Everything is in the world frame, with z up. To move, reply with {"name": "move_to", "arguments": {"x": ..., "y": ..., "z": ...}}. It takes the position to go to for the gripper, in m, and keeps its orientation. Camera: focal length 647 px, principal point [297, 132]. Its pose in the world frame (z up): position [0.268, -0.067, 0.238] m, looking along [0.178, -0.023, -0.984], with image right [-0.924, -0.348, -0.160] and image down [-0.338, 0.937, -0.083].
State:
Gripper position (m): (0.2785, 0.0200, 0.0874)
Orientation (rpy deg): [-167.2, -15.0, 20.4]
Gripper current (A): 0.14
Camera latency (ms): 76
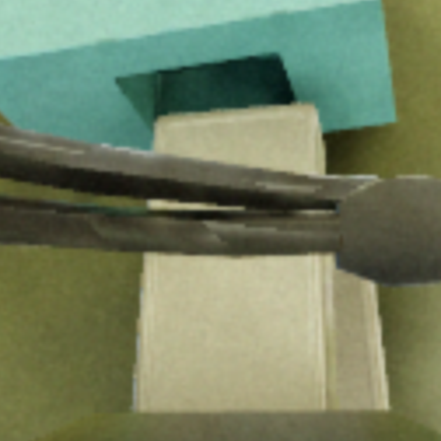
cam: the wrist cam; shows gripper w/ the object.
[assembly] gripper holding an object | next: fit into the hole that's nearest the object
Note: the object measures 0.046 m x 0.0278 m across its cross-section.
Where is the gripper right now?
(0.2785, 0.0200, 0.0874)
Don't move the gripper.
{"name": "move_to", "arguments": {"x": 0.2785, "y": 0.0200, "z": 0.0874}}
